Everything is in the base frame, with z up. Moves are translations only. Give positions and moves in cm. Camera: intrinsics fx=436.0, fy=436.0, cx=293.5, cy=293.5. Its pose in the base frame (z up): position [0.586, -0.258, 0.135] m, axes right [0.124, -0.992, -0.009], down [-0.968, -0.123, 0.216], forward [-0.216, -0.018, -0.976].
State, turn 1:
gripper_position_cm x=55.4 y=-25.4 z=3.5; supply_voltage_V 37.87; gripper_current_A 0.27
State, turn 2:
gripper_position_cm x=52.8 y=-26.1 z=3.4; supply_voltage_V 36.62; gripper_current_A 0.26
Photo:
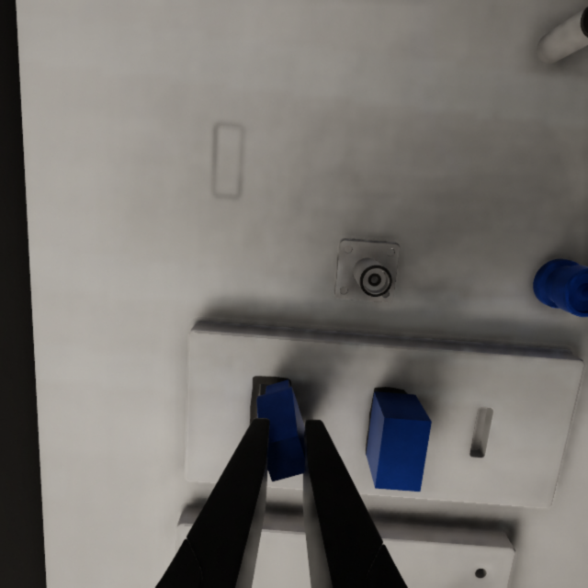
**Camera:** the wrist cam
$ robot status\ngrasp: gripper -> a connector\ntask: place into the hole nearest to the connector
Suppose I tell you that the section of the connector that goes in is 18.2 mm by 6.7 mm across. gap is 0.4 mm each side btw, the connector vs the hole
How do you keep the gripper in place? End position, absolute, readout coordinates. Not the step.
x=52.8 y=-26.1 z=3.4

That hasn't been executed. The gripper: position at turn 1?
x=55.4 y=-25.4 z=3.5

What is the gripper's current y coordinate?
-26.1
